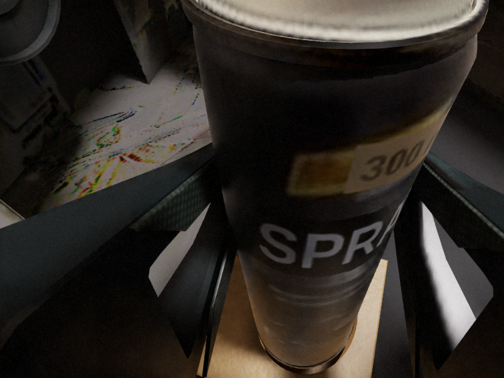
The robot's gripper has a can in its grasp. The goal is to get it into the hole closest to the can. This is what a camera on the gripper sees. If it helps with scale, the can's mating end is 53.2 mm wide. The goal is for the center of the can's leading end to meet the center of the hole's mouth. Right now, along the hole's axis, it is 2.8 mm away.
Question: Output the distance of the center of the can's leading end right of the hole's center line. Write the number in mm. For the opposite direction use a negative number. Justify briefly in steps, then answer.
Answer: Leading end at [305, 307], hole at [306, 310]
Gap along the axis ≈ 2.8 mm
Pushed straight in, it lands at [305, 308]
Its miss has a component of 1.5 px left
Scale that way ≈ 1.89 px/mm
Offset = 1.5 / 1.89 = 0.8 mm
Answer: -0.8
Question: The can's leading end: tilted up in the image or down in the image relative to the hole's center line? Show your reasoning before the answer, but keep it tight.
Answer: Leading end at [305, 307]
50 mm back along its center line: [309, 264]
If it were straight, that would be at [309, 278]
The difference has a component of 14.2 px up in the image
At about 2.54 px/mm, that's 14.2 / 2.54 = 5.6 mm
Its top leans asin(5.6 / 50) = 6° that way, so its leading end points down in the image
Answer: down
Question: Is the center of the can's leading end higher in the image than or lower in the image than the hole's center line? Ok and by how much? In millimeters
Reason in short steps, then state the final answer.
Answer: Leading end at [305, 307], hole at [306, 310]
Gap along the axis ≈ 2.8 mm
Pushed straight in, it lands at [305, 308]
Its miss has a component of 1.8 px up in the image
Scale that way ≈ 2.11 px/mm
Offset = 1.8 / 2.11 = 0.9 mm
Answer: higher, 0.9 mm
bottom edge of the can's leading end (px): [304, 369]
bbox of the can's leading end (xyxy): [255, 258, 354, 369]
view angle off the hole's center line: 11 degrees
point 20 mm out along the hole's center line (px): [308, 300]
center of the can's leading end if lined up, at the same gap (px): [307, 308]
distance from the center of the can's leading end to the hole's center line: 1.2 mm
